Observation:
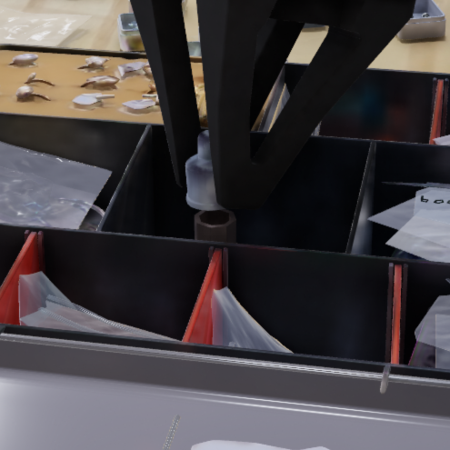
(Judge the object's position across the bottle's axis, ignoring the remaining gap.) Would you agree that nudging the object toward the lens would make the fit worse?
No
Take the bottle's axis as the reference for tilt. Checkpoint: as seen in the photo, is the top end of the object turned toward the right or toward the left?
left
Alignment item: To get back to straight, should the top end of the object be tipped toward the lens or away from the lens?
The top end should be tipped 3.9° toward the lens.
